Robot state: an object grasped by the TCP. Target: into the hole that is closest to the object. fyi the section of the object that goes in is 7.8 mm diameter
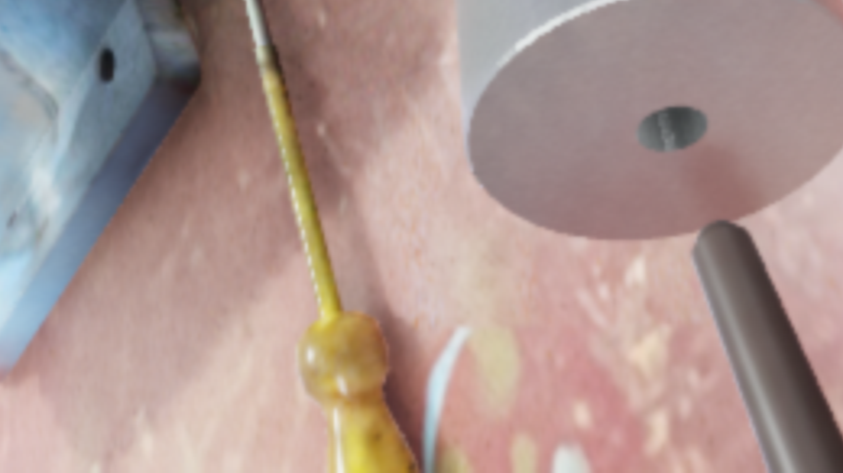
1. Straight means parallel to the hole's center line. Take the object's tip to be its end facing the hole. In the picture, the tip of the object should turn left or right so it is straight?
right

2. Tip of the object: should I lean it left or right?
Right.

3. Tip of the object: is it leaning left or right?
Left.

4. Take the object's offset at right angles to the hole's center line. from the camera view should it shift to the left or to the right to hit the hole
to the left

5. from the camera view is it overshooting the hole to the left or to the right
to the right

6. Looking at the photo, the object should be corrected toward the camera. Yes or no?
No

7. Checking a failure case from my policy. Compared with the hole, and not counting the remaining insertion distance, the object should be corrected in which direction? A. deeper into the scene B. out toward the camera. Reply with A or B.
A
